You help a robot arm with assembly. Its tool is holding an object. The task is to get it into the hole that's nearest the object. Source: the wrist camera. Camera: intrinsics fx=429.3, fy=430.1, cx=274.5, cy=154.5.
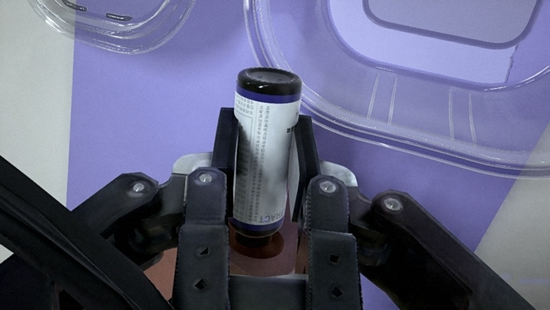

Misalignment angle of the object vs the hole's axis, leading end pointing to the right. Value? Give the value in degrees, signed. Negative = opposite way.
8
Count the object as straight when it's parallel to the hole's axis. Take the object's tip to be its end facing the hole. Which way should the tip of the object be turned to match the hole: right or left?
Left
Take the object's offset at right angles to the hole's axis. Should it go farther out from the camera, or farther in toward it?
Farther out from the camera, 3 mm.
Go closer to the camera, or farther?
Farther.
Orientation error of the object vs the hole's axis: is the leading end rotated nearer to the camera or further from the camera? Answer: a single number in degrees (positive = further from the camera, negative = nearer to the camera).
1
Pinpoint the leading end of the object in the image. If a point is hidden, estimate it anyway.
(253, 235)
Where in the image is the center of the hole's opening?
(253, 237)
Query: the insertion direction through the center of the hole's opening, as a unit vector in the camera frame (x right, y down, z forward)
[-0.25, 0.87, 0.42]
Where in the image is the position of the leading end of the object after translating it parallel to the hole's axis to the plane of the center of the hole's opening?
(251, 240)
